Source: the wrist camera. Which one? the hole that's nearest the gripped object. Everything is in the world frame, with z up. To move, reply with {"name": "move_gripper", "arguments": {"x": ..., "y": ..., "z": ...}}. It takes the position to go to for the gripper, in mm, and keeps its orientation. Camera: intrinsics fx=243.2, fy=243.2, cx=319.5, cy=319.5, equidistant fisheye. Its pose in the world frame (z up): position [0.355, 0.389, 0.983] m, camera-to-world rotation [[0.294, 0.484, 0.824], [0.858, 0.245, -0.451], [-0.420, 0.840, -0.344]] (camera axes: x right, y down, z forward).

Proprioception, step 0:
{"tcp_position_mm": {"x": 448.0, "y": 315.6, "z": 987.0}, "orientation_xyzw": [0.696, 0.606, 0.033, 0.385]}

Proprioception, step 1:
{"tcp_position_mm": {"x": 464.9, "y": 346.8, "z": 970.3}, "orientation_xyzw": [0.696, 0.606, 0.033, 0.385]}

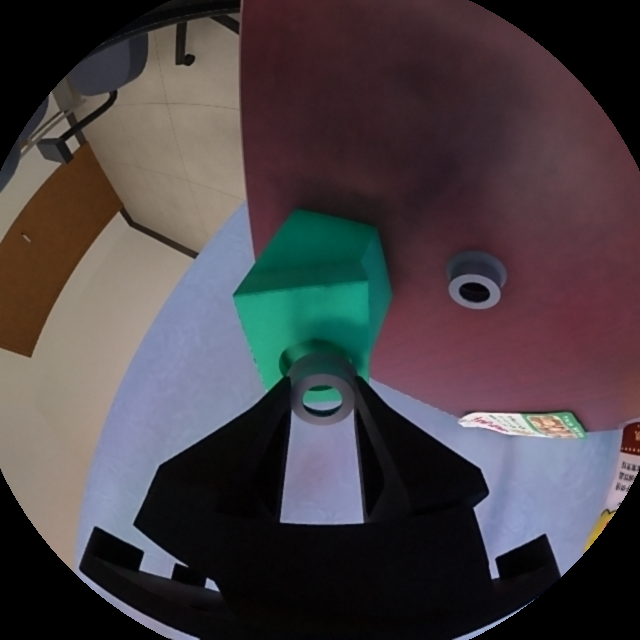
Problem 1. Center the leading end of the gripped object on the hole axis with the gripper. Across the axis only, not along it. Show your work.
Now at {"x": 464.9, "y": 346.8, "z": 970.3}
Move by {"x": -5.1, "y": -3.2, "z": -0.8}
x: 464.9 - 5.1 = 459.8
y: 346.8 - 3.2 = 343.6
z: 970.3 - 0.8 = 969.5
=> {"name": "move_gripper", "arguments": {"x": 459.8, "y": 343.6, "z": 969.5}}
